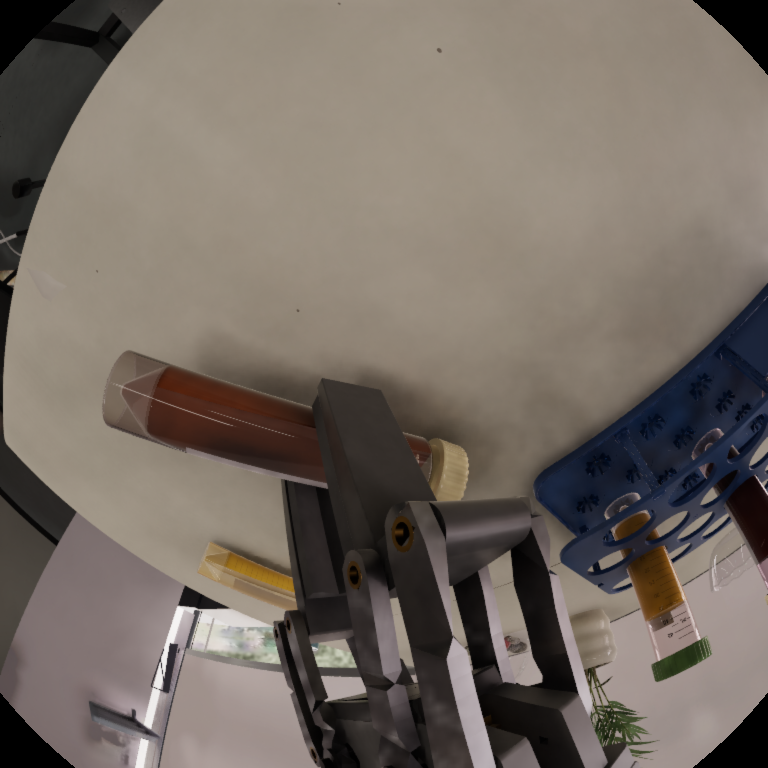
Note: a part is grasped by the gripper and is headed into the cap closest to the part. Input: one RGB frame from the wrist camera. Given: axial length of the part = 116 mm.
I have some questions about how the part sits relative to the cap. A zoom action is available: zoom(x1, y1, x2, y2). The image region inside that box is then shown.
zoom(130, 250, 550, 670)
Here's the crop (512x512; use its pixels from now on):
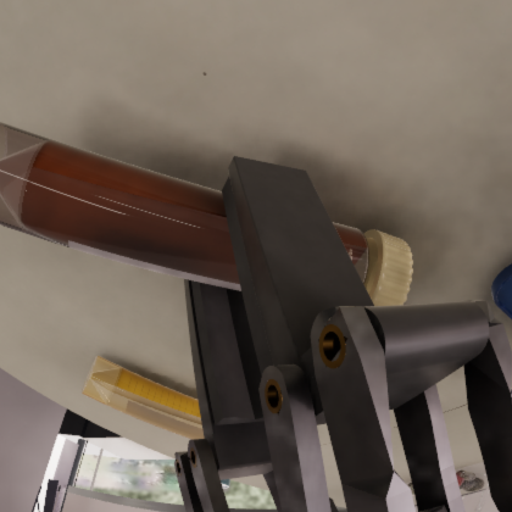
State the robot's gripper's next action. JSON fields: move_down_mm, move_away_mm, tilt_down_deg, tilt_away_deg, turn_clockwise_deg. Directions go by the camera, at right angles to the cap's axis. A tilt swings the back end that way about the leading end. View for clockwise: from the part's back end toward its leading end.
{"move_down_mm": 1.8, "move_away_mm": -0.4, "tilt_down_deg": -5, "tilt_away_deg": 11, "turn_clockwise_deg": 0}
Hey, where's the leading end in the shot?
x=345, y=267
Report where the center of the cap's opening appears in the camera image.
x=357, y=277
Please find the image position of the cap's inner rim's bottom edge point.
x=344, y=316
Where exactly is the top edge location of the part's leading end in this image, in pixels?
x=354, y=228
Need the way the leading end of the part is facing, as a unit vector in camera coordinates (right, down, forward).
[0.88, 0.29, 0.38]
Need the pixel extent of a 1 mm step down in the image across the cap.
3.0
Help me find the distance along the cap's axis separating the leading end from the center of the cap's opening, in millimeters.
4.9
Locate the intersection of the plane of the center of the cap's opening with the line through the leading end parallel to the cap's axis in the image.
x=358, y=271
